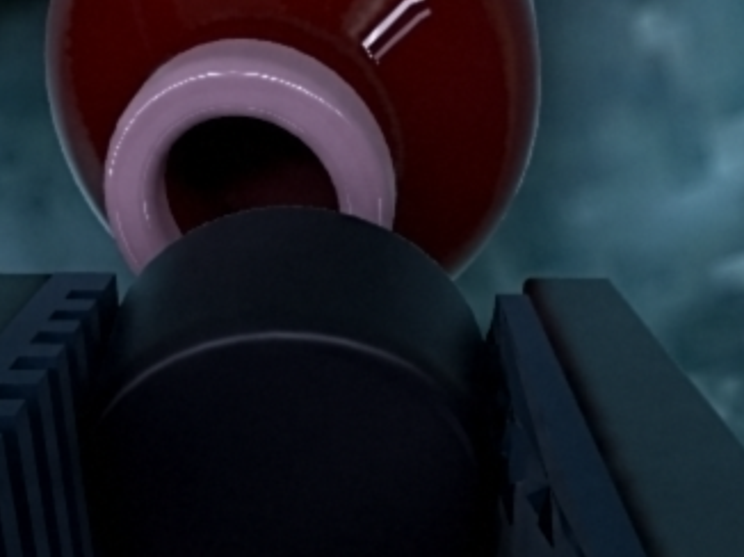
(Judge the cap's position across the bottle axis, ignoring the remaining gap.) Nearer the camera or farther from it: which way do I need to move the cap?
Nearer the camera.
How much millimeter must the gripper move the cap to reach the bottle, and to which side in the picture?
7.3 mm to the left
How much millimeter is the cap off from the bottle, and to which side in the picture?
7.3 mm to the right
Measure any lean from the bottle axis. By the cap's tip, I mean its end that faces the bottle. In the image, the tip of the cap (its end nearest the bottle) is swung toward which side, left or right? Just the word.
left
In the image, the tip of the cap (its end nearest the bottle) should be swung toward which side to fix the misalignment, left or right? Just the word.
right
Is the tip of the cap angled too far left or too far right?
Too far left
